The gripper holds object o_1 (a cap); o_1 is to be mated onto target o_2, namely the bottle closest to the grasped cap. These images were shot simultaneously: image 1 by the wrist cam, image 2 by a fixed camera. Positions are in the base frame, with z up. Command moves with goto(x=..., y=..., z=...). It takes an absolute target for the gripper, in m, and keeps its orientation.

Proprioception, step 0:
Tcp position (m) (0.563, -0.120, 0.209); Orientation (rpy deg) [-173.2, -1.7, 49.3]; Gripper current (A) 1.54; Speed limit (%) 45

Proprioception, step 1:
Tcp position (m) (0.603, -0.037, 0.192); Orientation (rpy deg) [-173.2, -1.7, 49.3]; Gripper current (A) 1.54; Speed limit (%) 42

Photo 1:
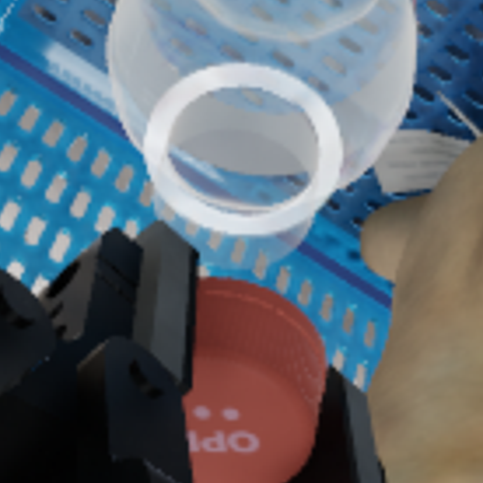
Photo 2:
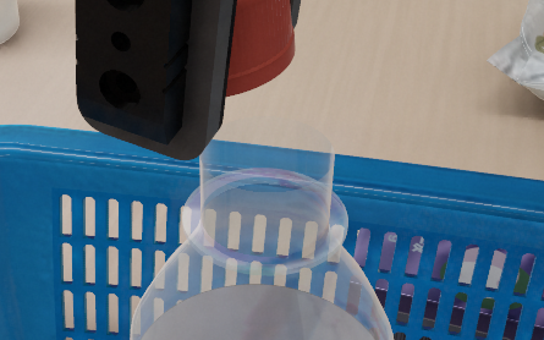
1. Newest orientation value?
[-173.2, -1.7, 49.3]
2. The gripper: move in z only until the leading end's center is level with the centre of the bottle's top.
goto(x=0.603, y=-0.037, z=0.154)
